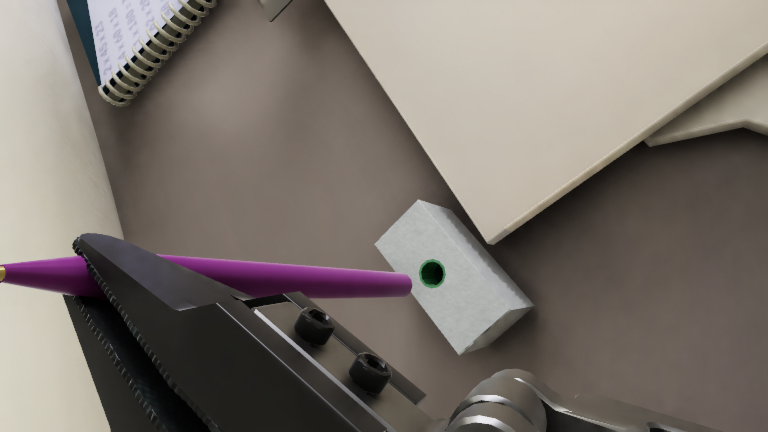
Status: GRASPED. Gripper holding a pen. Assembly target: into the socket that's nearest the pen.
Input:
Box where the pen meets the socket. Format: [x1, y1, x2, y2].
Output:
[330, 200, 470, 340]
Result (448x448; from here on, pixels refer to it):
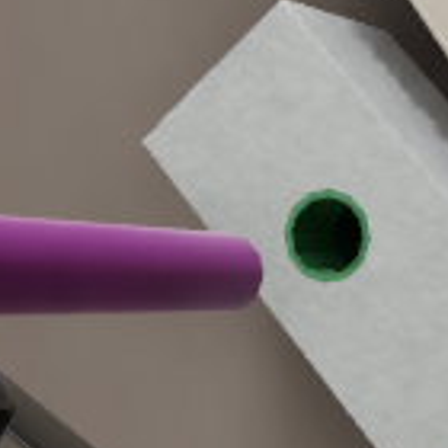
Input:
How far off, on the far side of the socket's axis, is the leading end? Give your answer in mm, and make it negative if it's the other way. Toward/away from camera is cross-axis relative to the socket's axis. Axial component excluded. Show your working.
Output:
Leading end at (228, 272), socket at (326, 235)
Gap along the axis ≈ 30.4 mm
Pushed straight in, it lands at (340, 270)
Its miss has a component of 12.9 px toward the camera
Scale that way ≈ 7.37 px/mm
Offset = 12.9 / 7.37 = 1.8 mm
Answer: -1.8
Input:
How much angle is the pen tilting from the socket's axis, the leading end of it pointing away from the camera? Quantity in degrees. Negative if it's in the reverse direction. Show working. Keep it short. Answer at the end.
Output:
Leading end at (228, 272)
30 mm back along its center line: (83, 268)
If it were straight, that would be at (81, 275)
The difference has a component of 2.3 px toward the camera
At about 9.1 px/mm, that's 2.3 / 9.1 = 0.3 mm
Its back end leans asin(0.3 / 30) = 1° that way, so its leading end points away from the camera
Answer: 1
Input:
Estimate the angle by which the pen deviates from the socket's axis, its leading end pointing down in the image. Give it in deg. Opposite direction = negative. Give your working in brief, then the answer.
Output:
Leading end at (228, 272)
30 mm back along its center line: (83, 268)
If it were straight, that would be at (81, 275)
The difference has a component of 7.1 px up in the image
At about 10.82 px/mm, that's 7.1 / 10.82 = 0.7 mm
Its back end leans asin(0.7 / 30) = 1° that way, so its leading end points down in the image
Answer: 1
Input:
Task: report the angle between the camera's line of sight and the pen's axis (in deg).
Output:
27
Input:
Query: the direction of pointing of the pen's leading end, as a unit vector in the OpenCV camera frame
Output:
[0.48, 0.13, 0.87]
